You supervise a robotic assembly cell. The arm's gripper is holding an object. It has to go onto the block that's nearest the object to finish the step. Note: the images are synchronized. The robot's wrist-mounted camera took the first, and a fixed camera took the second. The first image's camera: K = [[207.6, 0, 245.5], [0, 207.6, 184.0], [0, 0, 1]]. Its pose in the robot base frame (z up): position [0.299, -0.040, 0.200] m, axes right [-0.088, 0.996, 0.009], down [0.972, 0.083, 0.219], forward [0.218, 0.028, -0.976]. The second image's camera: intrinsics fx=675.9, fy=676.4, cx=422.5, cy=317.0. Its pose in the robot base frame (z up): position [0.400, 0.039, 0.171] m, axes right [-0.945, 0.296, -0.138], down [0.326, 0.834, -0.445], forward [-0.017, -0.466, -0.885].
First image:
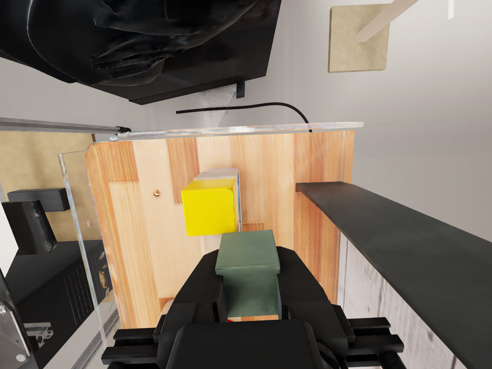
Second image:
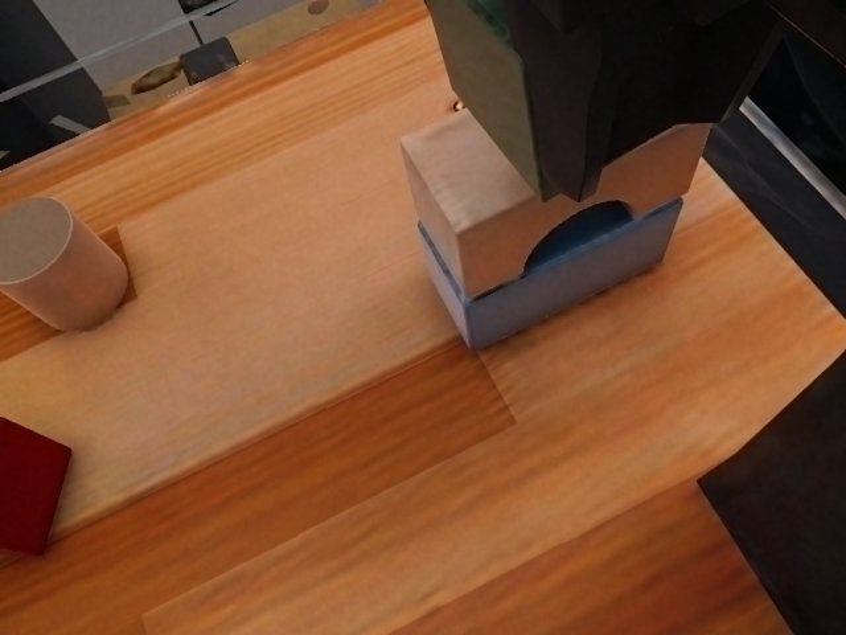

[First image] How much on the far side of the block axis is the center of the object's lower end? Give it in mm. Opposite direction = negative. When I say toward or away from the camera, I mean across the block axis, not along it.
-8.5

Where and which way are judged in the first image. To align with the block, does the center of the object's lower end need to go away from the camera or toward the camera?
Away

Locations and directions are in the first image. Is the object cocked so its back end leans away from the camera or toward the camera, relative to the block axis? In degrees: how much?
Away, 7°

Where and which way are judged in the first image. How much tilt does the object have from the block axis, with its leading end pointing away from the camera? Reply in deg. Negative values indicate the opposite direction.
-7
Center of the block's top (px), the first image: x=219, y=237
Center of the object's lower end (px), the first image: x=249, y=252
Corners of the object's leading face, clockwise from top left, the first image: x=222, y=232, x=272, y=228, x=274, y=271, x=228, y=275
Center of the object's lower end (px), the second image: x=576, y=94
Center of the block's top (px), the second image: x=491, y=151
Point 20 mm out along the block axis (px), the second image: x=486, y=79
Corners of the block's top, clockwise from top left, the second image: x=396, y=136, x=524, y=77, x=595, y=168, x=455, y=234
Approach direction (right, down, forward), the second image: [0.14, 0.45, 0.88]
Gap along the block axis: 31.9 mm
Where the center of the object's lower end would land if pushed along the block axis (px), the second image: x=566, y=214
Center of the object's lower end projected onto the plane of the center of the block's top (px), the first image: x=248, y=229

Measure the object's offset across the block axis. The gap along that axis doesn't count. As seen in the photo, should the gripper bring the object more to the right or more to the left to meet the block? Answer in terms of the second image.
It should bring it more to the left.

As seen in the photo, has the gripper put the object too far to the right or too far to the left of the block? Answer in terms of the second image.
It has put it too far to the right.
